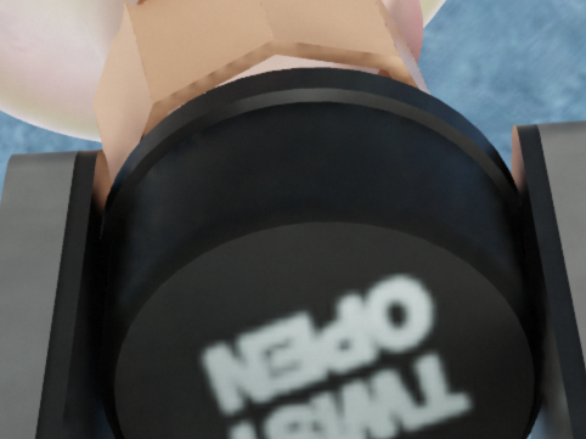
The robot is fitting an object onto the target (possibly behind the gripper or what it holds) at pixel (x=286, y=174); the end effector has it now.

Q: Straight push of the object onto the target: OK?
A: Not yet. Tilt the object's rear end 10 deg right and 11 deg to the far side, pivoting on its leading end. Then push it straight on.
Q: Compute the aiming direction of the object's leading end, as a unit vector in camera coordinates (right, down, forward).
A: [-0.05, -0.52, 0.85]
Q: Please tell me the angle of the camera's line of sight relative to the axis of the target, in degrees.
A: 43
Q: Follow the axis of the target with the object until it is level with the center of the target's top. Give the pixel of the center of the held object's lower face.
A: (288, 174)
